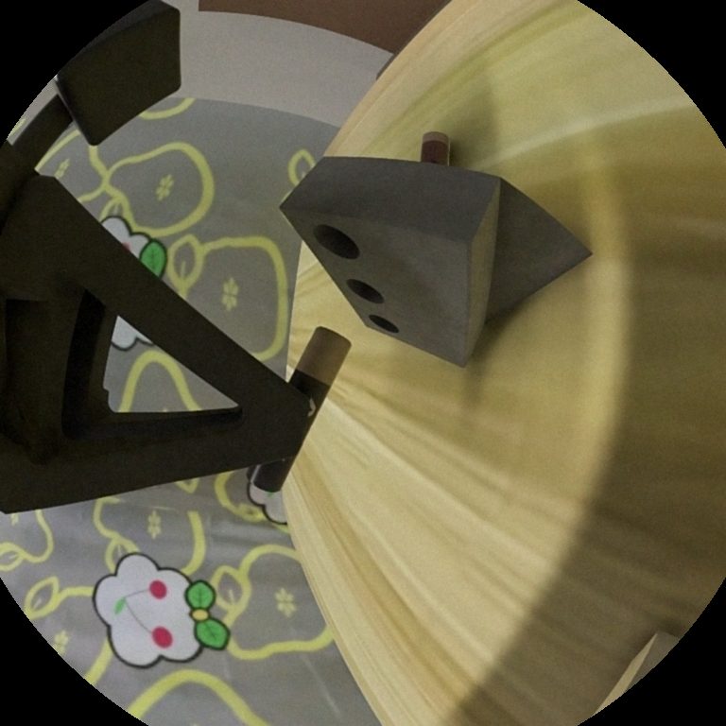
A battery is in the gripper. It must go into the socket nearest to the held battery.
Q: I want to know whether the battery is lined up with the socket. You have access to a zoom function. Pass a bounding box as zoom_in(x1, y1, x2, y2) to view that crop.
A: zoom_in(250, 230, 450, 430)
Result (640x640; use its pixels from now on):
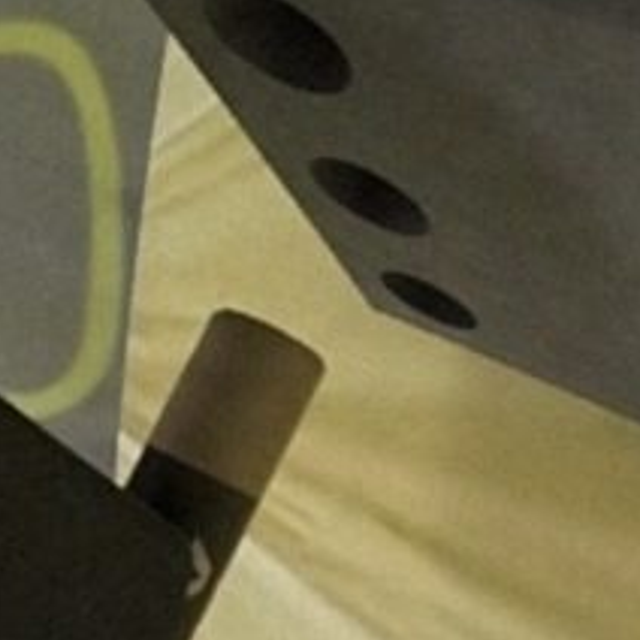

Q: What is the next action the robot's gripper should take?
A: Swing the battery's tail end 2° left, pivoting on its leading end. Move the battery 1.1 mm right and 3.0 mm to the far side. Then push it straight in.

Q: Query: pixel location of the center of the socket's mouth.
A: (368, 198)

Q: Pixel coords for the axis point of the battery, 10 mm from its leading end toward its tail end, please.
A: (215, 447)

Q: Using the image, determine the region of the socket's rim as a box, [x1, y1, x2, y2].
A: [309, 157, 429, 236]

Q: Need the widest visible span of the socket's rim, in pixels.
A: 137

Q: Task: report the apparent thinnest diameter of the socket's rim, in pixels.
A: 46

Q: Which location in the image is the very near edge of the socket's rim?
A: (382, 176)

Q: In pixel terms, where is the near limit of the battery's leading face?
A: (277, 326)

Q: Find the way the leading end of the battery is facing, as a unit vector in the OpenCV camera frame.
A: [0.44, -0.89, 0.12]

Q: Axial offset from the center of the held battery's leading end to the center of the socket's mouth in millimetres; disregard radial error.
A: 15.3 mm

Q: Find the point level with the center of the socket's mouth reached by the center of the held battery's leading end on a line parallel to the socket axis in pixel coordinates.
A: (364, 181)
